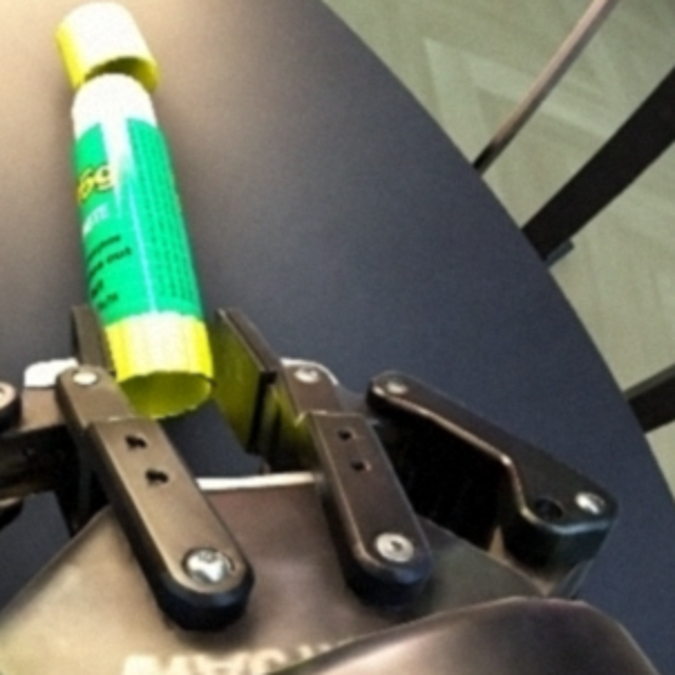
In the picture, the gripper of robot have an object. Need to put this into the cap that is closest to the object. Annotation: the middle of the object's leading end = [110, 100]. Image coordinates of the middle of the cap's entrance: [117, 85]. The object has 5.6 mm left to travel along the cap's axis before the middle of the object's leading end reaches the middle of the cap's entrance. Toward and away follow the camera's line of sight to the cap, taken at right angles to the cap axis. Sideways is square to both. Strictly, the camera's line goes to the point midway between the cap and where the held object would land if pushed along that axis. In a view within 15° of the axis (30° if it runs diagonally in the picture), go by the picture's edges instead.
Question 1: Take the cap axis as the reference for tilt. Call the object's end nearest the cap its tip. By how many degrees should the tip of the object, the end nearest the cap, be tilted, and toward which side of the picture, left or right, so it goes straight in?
7° to the left

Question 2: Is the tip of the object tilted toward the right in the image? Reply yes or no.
yes

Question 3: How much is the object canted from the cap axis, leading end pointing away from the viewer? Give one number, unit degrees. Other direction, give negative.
9
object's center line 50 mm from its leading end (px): [130, 211]
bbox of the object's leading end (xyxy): [74, 73, 145, 126]
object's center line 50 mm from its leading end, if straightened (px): [154, 220]
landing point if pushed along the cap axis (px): [105, 89]
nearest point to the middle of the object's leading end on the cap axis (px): [122, 97]
